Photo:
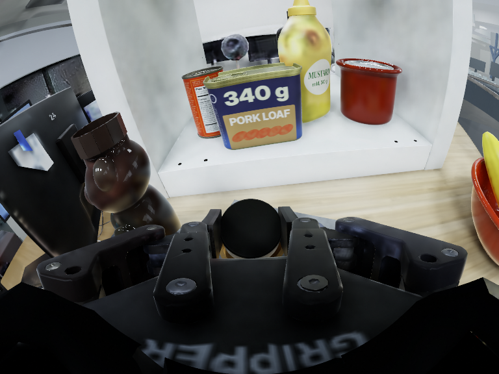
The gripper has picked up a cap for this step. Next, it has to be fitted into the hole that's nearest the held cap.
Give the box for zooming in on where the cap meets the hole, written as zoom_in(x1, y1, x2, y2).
zoom_in(190, 180, 310, 300)
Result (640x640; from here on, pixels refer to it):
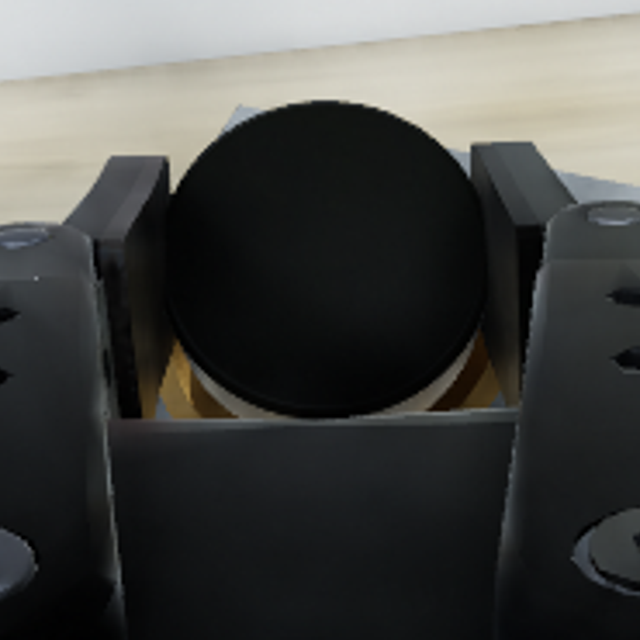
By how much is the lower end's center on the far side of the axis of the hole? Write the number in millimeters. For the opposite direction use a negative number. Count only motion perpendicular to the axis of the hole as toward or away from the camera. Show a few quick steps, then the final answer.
Lower end at [327, 290], hole at [332, 320]
Gap along the axis ≈ 10.5 mm
Pushed straight in, it lands at [338, 338]
Its miss has a component of 18.2 px towards the camera
Scale that way ≈ 6.01 px/mm
Offset = 18.2 / 6.01 = 3.0 mm
=> -3.0
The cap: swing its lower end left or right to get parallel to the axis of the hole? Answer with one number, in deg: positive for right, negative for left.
3
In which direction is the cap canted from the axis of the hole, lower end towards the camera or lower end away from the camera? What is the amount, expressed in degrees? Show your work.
Lower end at [327, 290]
10 mm back along its center line: [325, 267]
If it were straight, that would be at [315, 240]
The difference has a component of 24.7 px towards the camera
At about 6.45 px/mm, that's 24.7 / 6.45 = 3.8 mm
Its rear end leans asin(3.8 / 10) = 22° that way, so its lower end points away from the camera
=> 22° away
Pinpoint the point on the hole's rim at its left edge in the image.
[173, 356]
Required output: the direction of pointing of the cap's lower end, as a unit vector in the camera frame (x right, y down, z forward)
[0.03, 0.48, 0.88]
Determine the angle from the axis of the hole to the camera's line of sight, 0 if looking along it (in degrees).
37
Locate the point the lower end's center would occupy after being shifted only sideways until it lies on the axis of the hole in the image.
[321, 273]
